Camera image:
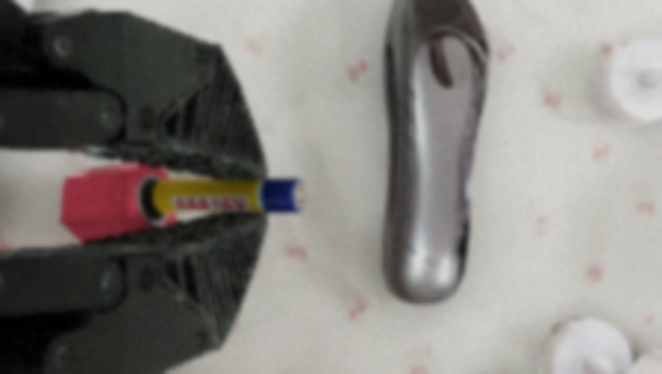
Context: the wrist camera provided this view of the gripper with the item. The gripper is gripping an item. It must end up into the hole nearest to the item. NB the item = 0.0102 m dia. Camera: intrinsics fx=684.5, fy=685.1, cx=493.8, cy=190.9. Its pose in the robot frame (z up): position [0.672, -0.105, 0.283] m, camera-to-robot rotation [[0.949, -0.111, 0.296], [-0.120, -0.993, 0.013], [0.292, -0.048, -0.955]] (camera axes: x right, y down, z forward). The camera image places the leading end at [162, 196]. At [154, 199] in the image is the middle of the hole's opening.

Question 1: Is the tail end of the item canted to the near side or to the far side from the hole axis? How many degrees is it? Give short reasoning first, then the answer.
If it were straight, the item would be seen about 55° from end-on
It's seen about 54° from end-on
Its tail end leans 55 - 54 = 1° to the near side, so its leading end points to the far side
Answer: near side, 1 deg
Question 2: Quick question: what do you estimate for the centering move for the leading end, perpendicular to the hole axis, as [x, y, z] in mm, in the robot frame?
[0.7, -0.5, -1.4]
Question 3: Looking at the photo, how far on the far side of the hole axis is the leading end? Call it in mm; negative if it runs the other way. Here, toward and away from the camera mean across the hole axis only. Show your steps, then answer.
Leading end at [162, 196], hole at [154, 199]
Gap along the axis ≈ 3.9 mm
Pushed straight in, it lands at [150, 198]
Its miss has a component of 3.4 px to the near side
Scale that way ≈ 2.17 px/mm
Offset = 3.4 / 2.17 = 1.6 mm
Answer: -1.6
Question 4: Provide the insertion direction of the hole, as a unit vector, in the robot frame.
[-0.90, 0.00, -0.44]
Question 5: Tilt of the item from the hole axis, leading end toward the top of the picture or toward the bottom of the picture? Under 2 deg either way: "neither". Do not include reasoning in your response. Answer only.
up
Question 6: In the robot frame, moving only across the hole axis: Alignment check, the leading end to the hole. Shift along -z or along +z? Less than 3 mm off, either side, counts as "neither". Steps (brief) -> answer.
Move toward the bottom of the picture ≈ 0.6 mm, along [0.03, -1.00, -0.06]
Move to the far side ≈ 1.6 mm, along [0.44, 0.07, -0.90]
z: 0.6 × -0.06 + 1.6 × -0.9 = -1.5 mm
Answer: neither
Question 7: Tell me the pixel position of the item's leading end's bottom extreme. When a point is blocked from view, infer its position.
[163, 213]
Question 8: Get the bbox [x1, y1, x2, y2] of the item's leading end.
[151, 179, 173, 213]
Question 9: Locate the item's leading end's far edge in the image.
[173, 195]
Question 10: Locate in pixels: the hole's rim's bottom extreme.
[157, 220]
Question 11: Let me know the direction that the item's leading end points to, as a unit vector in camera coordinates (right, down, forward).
[-0.98, 0.01, 0.18]
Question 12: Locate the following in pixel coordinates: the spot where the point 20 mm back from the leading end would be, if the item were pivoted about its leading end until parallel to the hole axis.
[224, 188]
